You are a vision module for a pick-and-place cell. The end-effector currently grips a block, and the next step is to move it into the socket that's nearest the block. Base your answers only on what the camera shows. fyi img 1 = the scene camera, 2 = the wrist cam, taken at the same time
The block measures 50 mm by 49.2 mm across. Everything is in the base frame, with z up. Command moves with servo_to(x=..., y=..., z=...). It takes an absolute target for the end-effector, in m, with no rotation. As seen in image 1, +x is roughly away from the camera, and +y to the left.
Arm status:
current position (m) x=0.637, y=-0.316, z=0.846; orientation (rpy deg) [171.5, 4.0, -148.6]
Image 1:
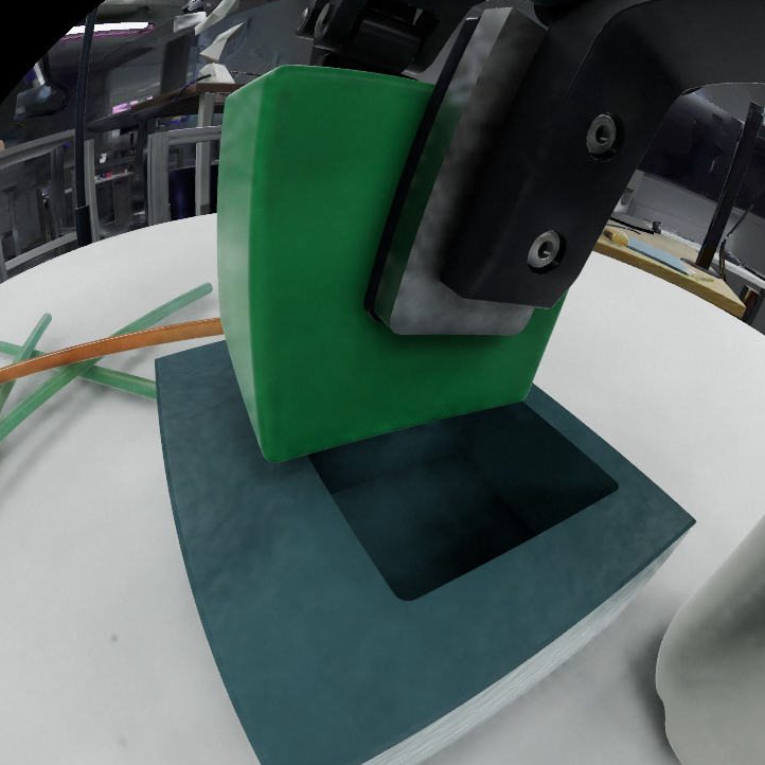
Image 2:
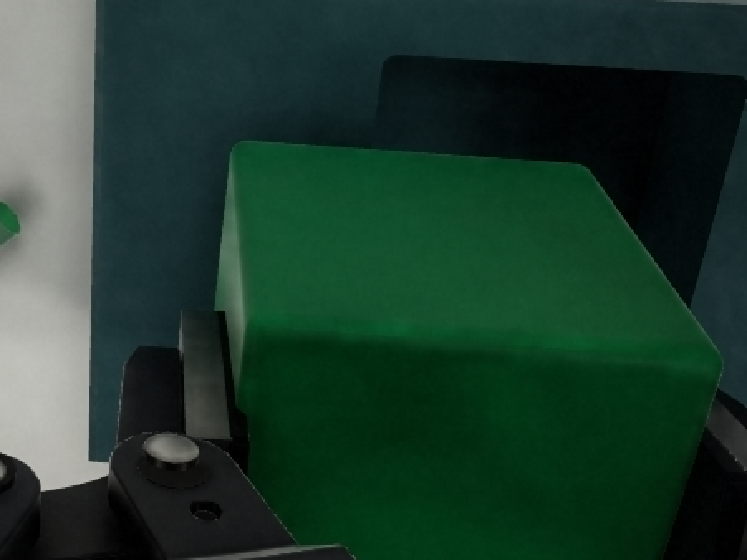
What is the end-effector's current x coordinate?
0.637
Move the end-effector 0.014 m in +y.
servo_to(x=0.637, y=-0.302, z=0.846)
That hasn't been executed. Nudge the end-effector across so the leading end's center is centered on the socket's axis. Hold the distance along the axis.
servo_to(x=0.624, y=-0.336, z=0.846)
